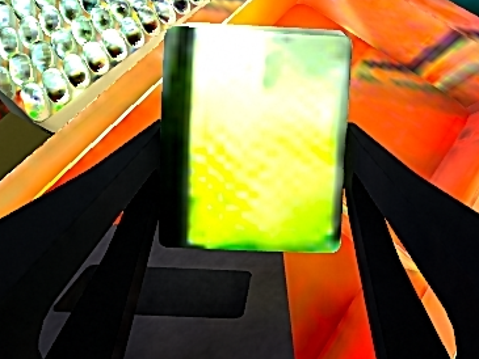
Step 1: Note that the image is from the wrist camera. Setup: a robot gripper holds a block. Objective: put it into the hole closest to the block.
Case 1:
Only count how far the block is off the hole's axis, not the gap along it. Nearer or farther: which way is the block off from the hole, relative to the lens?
Nearer
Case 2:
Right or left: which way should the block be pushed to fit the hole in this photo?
It should be pushed to the left.
